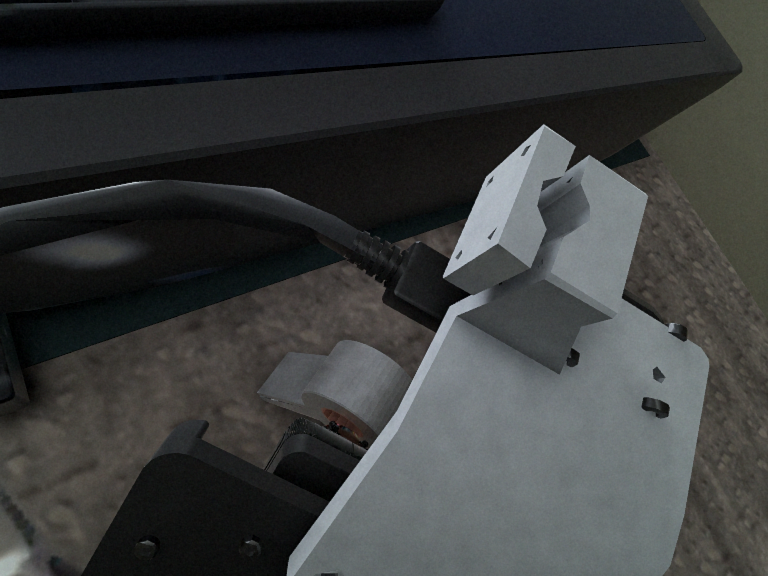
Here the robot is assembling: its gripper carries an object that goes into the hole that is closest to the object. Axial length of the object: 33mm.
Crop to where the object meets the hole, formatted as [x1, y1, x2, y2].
[290, 370, 390, 470]
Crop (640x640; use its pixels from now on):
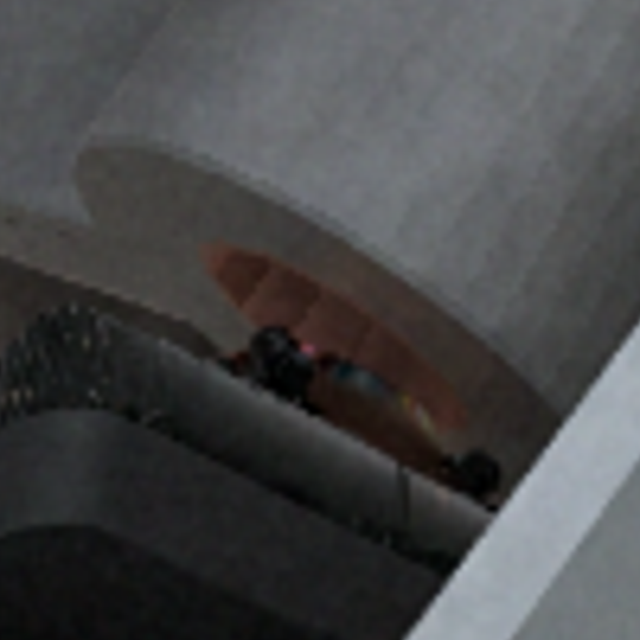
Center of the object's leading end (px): (347, 380)
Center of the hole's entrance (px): (332, 338)
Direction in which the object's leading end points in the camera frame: [0.38, -0.79, 0.48]
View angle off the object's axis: 79°
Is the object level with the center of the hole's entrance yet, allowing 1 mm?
Yes
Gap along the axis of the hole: 0.0009 m
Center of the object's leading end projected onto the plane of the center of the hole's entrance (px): (355, 368)
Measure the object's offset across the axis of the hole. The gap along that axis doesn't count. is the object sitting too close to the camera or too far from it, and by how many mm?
too far from the camera, 3.0 mm
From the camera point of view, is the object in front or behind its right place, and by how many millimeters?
Behind, 3.0 mm
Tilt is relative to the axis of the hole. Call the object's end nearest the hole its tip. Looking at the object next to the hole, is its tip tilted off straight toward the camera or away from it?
Its tip is tilted off toward the camera.
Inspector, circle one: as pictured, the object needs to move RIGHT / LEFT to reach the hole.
Left
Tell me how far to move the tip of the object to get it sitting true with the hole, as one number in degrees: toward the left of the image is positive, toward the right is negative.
-8°
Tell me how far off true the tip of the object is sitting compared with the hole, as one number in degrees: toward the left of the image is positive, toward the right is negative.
8°
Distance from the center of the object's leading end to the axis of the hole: 0.0037 m
